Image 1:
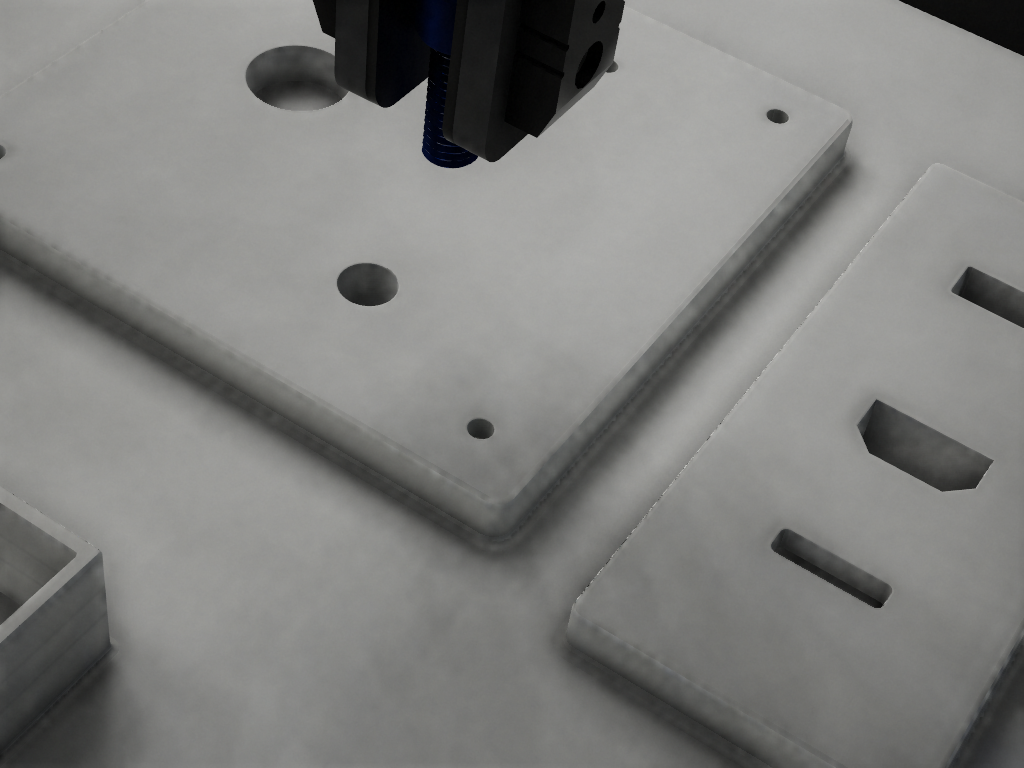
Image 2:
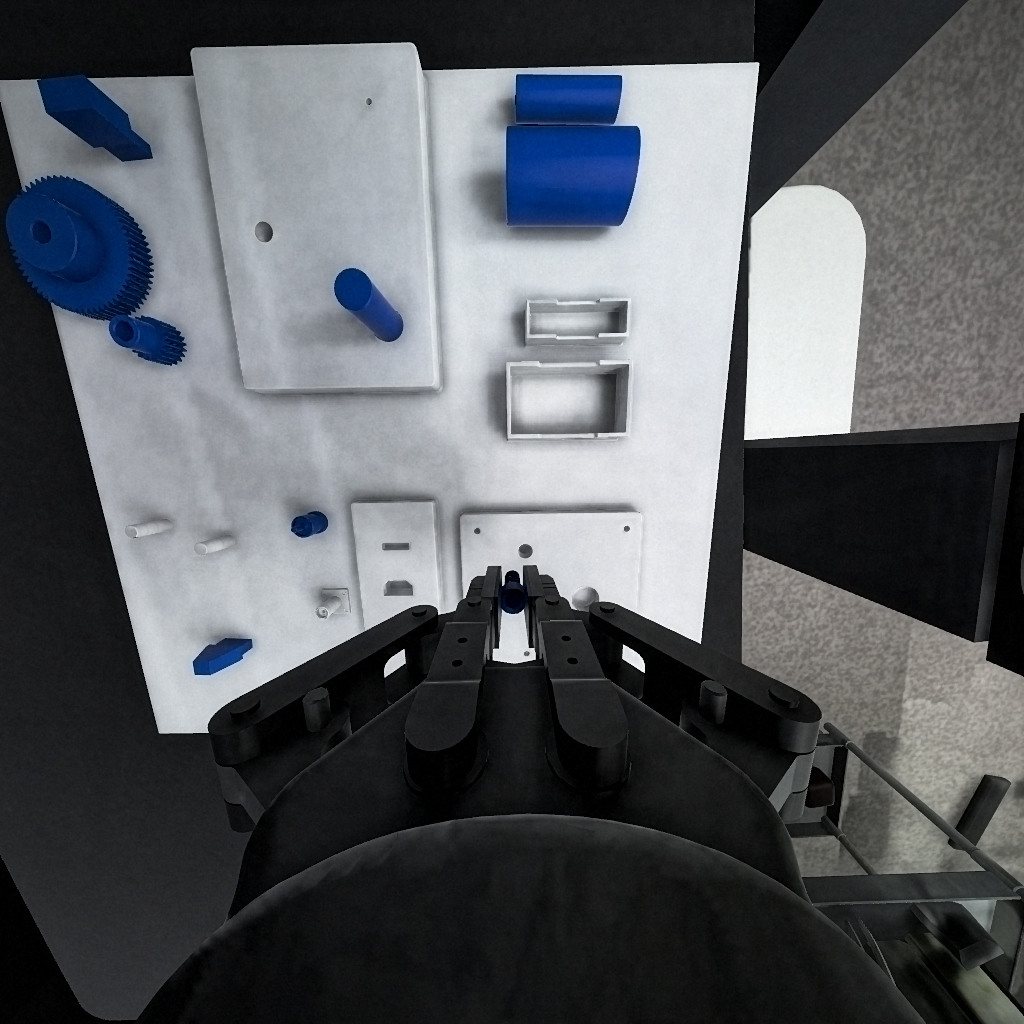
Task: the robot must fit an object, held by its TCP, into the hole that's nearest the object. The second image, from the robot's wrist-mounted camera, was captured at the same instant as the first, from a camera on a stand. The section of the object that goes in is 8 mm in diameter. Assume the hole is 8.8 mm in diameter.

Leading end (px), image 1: [451, 150]
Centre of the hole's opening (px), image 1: [367, 283]
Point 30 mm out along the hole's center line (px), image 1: [379, 125]
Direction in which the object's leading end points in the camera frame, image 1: [-0.10, 0.69, 0.72]
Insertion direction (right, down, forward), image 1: [-0.11, 0.68, 0.73]
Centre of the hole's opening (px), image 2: [525, 551]
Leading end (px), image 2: [512, 577]
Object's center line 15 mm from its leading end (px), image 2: [512, 589]
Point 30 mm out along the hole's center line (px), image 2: [527, 568]
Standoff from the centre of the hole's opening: 26 mm
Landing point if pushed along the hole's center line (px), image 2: [512, 561]
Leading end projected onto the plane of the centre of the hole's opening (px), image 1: [436, 285]
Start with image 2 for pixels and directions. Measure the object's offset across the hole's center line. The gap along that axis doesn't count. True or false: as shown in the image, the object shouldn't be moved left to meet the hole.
True
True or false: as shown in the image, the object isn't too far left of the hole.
False
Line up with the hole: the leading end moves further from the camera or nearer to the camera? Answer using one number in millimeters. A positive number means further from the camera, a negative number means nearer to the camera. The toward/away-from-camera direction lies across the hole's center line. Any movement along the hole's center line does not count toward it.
-6
